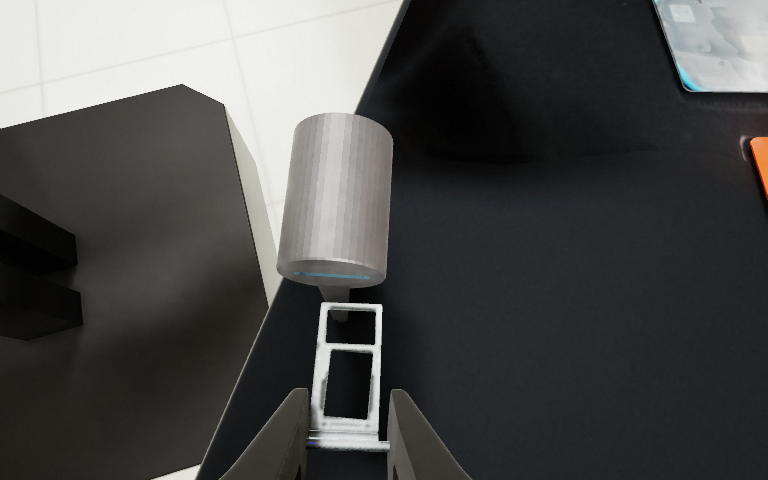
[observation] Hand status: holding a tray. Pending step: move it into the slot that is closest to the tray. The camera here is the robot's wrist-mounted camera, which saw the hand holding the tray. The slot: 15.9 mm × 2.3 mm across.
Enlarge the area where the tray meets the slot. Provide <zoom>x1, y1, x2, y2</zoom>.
<zoom>220, 160, 540, 480</zoom>
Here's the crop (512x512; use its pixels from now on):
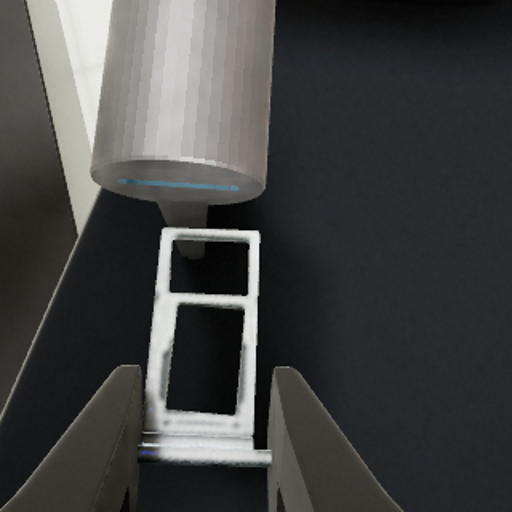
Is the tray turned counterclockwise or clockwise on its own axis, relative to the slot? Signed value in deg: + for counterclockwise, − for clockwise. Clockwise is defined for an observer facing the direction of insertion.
-1
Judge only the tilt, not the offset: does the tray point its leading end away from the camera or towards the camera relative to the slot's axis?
away
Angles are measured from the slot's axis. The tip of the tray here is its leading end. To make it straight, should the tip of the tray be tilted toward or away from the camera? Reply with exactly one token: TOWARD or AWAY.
TOWARD
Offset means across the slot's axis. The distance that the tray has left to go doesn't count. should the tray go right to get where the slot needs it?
no
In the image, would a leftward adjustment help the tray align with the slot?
Yes
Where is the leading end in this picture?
(211, 229)
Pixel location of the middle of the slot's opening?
(178, 184)
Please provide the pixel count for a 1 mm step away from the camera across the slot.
1.7
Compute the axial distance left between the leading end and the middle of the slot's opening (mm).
6.3
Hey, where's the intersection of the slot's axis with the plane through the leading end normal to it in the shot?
(174, 225)
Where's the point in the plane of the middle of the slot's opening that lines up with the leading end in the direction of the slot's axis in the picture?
(214, 189)
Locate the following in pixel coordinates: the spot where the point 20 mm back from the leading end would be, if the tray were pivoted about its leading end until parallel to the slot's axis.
(200, 368)
